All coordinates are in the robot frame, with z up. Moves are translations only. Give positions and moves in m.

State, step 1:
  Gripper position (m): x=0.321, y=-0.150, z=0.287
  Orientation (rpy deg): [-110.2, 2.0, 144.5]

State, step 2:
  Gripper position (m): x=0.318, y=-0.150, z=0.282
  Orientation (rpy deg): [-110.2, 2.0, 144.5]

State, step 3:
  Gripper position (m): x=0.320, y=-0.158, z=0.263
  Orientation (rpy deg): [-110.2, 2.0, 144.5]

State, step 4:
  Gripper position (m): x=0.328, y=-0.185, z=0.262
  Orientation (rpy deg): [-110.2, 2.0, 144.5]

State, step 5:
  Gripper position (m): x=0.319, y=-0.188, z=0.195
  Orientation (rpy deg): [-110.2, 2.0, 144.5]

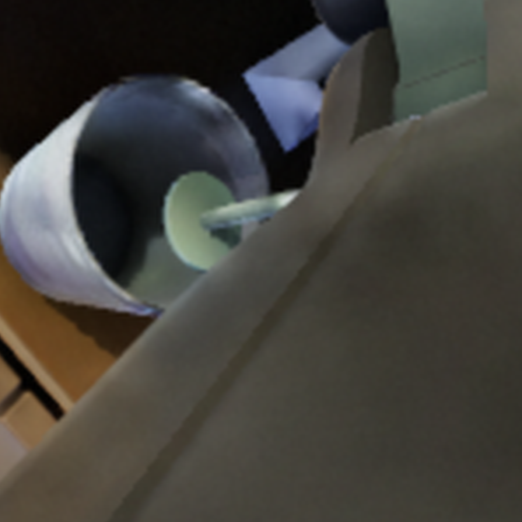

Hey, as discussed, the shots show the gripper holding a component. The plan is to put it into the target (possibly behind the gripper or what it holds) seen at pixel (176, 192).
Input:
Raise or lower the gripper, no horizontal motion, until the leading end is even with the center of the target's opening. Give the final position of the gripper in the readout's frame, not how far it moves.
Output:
x=0.319, y=-0.188, z=0.185
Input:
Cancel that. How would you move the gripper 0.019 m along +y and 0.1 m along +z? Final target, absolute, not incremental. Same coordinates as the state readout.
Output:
x=0.319, y=-0.169, z=0.295
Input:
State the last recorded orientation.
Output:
[-110.2, 2.0, 144.5]
